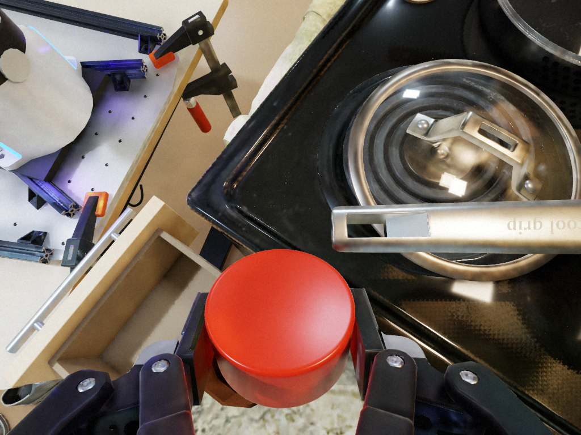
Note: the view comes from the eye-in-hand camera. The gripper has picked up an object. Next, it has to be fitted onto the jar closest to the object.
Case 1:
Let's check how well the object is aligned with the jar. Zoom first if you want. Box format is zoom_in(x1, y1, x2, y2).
zoom_in(120, 115, 440, 435)
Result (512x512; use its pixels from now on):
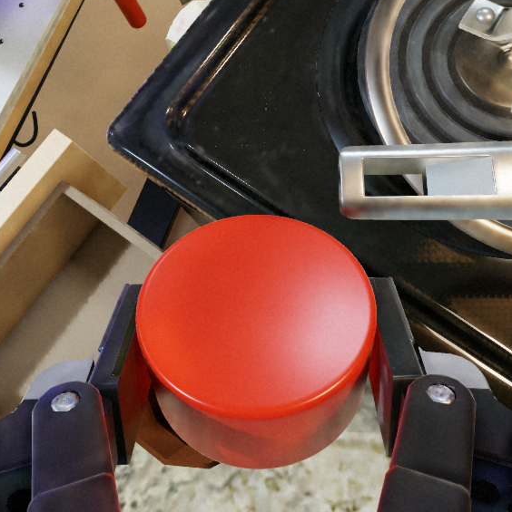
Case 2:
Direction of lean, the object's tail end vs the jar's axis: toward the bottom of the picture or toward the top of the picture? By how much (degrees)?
28.3° up
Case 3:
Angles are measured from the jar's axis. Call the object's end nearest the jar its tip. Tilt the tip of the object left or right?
Right
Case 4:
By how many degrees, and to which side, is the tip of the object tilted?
3.2° to the left
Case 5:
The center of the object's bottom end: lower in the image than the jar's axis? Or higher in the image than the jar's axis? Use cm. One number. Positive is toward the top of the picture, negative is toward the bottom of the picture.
0.4
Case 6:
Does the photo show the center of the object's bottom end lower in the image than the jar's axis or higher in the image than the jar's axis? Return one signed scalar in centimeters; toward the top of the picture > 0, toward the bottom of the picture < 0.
0.4
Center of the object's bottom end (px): (260, 361)
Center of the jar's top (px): (196, 374)
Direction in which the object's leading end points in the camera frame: [0.01, 0.73, 0.68]
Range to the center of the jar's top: 17.5 cm
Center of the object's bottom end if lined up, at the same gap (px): (184, 376)
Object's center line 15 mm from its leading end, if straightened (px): (253, 361)
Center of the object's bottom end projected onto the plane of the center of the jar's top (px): (265, 360)
